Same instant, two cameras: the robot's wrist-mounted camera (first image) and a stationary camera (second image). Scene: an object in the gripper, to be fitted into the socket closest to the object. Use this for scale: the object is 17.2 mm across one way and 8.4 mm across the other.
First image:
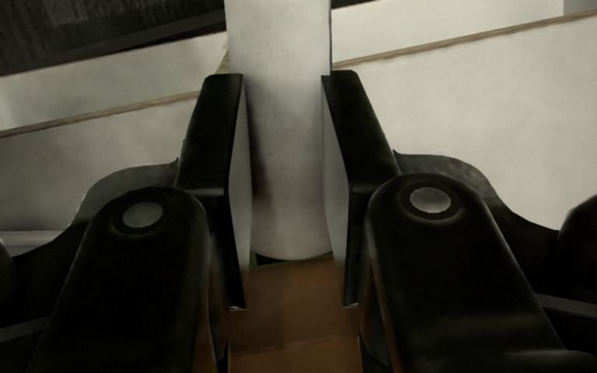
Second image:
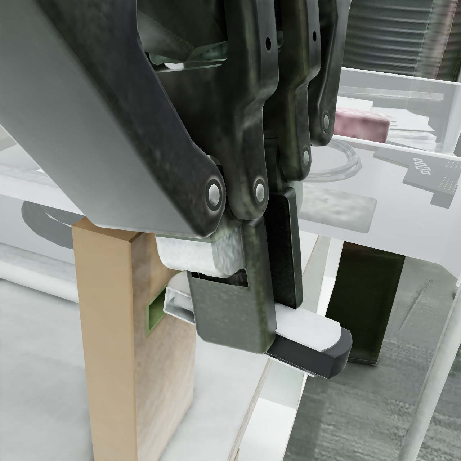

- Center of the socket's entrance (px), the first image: (293, 248)
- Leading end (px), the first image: (293, 256)
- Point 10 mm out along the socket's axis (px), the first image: (285, 208)
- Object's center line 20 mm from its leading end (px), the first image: (289, 164)
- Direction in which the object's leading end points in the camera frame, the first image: [0.04, 0.93, 0.35]
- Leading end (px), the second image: (170, 284)
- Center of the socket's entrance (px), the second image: (163, 301)
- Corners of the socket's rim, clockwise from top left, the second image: (177, 274), (176, 297), (149, 330), (149, 305)
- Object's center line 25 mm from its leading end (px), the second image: (243, 314)
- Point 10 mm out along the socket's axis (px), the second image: (192, 310)
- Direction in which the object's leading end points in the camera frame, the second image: [-0.88, -0.30, 0.37]
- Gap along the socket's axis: 2 mm
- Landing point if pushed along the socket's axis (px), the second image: (164, 282)
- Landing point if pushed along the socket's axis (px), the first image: (295, 265)

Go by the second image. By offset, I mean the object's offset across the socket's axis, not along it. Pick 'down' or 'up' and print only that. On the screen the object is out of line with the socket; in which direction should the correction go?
down

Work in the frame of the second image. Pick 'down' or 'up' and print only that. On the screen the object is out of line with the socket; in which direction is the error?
up

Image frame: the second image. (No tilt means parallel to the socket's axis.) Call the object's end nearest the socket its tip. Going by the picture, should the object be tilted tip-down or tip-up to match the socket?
tip-down

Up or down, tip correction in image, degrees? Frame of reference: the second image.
Down 5°

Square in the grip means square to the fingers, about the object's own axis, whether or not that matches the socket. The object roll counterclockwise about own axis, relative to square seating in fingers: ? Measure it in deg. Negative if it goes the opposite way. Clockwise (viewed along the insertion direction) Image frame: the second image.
-9

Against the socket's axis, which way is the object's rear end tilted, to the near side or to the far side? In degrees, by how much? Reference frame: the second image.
4° to the near side

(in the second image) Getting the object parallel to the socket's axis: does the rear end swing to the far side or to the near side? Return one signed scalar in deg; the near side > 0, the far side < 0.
-4

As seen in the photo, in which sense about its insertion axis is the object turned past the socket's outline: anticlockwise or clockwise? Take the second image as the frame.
clockwise

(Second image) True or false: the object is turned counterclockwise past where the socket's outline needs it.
False

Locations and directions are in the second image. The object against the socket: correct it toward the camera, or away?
away

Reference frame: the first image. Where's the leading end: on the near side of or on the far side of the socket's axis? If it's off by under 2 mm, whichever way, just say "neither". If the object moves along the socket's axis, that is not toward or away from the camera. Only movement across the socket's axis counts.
Near side

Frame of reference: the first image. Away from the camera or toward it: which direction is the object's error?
Toward the camera.
